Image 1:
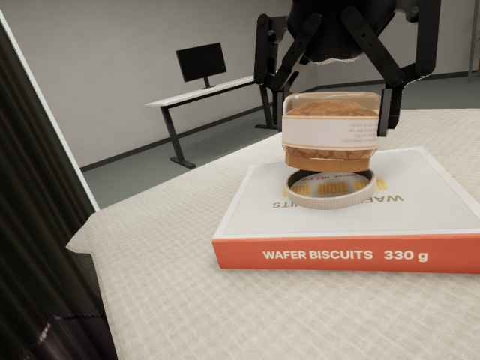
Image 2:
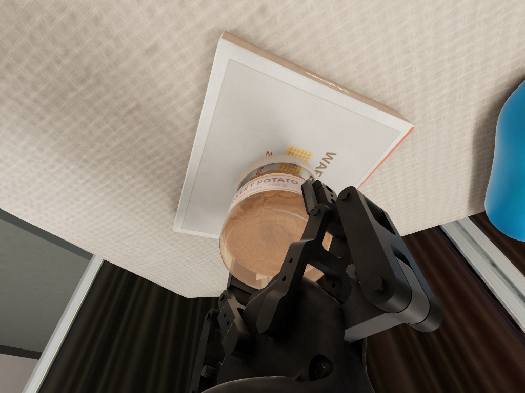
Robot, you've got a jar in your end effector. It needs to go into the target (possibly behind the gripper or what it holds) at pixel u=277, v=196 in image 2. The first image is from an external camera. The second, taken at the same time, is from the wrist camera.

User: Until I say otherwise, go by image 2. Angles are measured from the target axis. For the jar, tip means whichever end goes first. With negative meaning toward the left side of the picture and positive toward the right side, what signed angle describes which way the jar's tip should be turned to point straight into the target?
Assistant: -6°
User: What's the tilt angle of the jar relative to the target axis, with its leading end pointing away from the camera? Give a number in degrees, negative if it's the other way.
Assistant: 15
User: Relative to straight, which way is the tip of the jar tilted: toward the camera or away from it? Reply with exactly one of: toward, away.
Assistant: away
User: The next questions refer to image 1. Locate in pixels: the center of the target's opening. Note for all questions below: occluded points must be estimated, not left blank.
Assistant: (327, 178)
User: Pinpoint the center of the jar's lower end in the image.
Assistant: (325, 164)
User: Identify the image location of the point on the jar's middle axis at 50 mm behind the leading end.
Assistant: (330, 109)
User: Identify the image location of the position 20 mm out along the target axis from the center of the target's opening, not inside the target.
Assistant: (325, 158)
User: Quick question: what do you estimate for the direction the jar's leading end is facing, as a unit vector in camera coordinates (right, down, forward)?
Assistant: [0.00, 0.97, 0.24]
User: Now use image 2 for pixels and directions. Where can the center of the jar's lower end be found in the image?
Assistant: (278, 207)
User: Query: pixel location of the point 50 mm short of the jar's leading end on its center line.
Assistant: (276, 243)
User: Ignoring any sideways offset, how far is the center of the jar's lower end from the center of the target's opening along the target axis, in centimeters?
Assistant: 1.4 cm
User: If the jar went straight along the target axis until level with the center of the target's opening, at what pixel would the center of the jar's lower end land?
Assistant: (276, 196)
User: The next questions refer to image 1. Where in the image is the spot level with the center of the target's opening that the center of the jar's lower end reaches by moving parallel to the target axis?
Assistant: (327, 177)
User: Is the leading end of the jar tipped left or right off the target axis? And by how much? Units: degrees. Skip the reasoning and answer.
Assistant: Left, 10°
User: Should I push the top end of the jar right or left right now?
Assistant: Left
